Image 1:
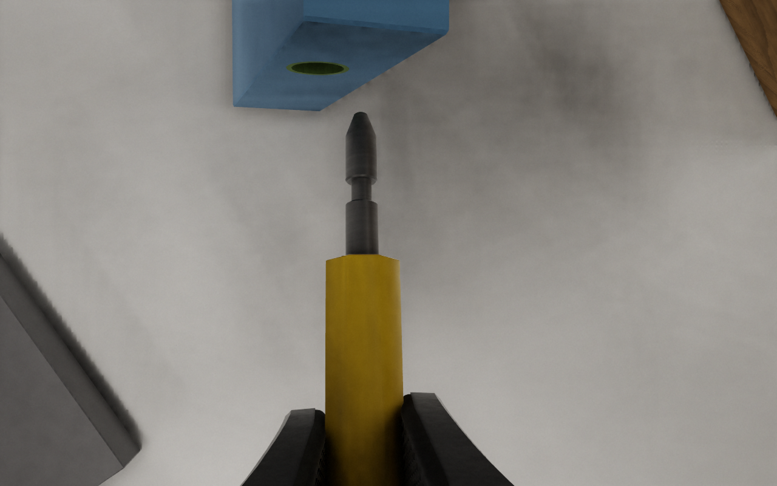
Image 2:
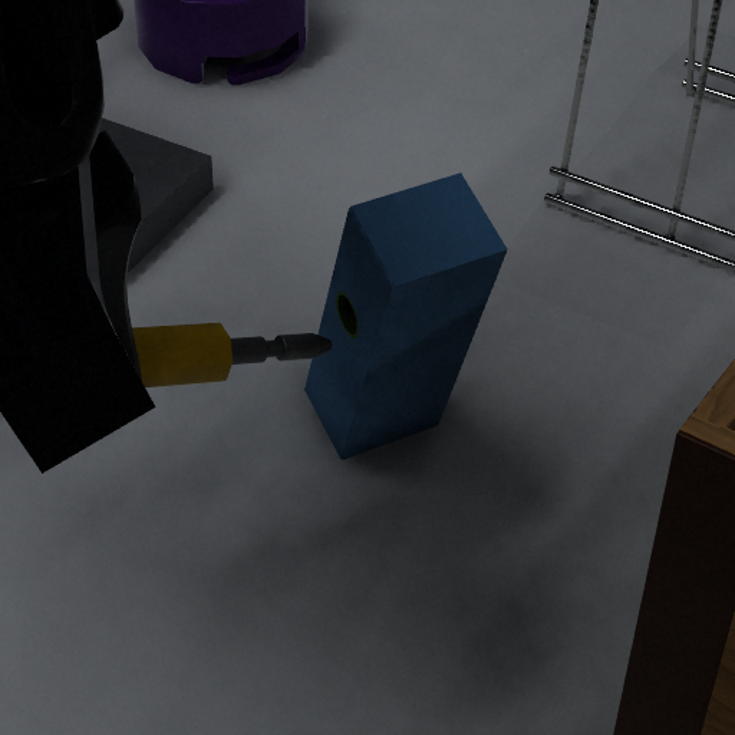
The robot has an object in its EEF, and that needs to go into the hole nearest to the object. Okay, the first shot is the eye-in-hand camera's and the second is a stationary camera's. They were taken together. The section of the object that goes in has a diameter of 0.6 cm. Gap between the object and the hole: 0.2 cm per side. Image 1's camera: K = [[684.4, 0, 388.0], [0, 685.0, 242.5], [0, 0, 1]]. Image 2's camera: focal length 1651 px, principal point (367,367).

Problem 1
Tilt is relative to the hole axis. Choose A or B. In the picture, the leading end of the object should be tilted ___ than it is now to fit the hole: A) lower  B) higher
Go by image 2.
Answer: B

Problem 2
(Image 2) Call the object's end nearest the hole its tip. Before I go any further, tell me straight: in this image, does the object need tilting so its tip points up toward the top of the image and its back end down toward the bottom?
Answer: Yes

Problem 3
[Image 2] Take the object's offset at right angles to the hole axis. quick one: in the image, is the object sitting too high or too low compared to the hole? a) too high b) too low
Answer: b

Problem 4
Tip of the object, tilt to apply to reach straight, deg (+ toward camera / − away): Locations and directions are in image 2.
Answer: 13°

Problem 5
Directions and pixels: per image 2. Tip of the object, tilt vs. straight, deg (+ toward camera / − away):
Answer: -13°

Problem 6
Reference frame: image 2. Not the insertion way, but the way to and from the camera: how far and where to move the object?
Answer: 6.2 mm farther from the camera
